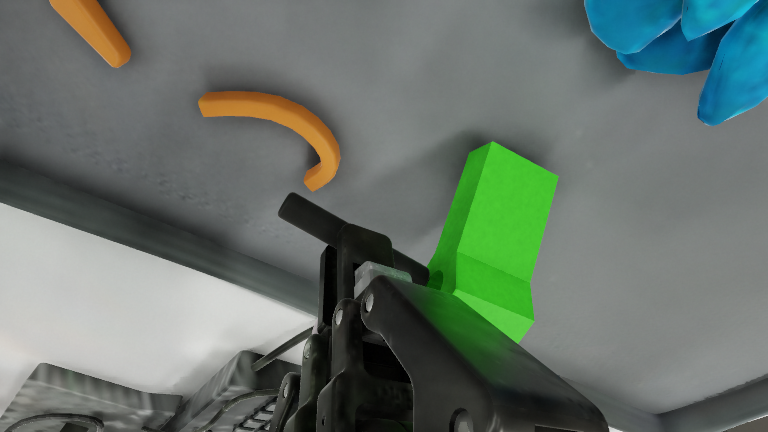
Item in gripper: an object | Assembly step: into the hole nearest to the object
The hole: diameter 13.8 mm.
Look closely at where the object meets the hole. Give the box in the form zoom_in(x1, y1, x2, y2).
zoom_in(370, 230, 470, 330)
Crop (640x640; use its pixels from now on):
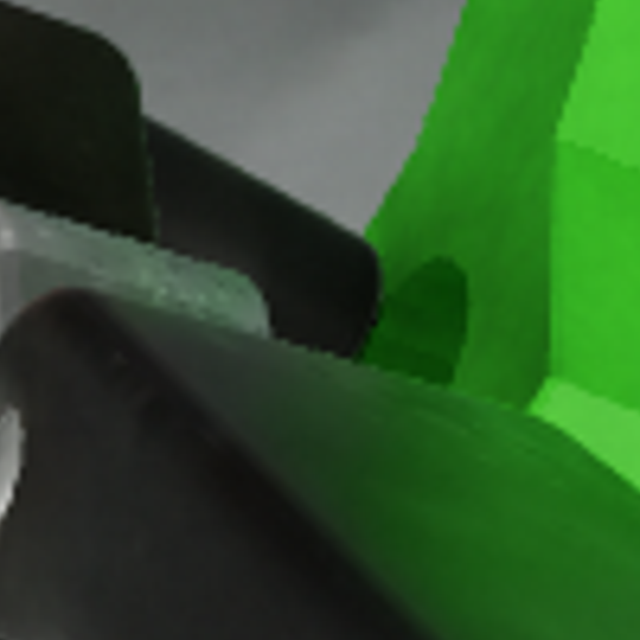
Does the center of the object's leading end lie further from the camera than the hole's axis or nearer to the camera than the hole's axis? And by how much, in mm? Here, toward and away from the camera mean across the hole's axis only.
further, 6.5 mm
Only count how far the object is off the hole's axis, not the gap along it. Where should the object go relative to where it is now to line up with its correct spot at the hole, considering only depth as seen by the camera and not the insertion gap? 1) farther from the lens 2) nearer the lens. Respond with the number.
2
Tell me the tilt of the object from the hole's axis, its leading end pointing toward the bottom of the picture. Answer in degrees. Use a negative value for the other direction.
7
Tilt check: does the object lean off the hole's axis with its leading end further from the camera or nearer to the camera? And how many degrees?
nearer, 2 degrees
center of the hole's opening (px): (410, 356)
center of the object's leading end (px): (344, 327)
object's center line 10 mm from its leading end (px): (220, 258)
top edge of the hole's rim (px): (449, 255)
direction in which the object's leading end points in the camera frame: [0.85, 0.49, 0.20]
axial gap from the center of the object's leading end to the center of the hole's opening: 2.3 mm
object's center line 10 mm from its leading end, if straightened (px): (215, 275)
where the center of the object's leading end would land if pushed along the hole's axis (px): (373, 339)
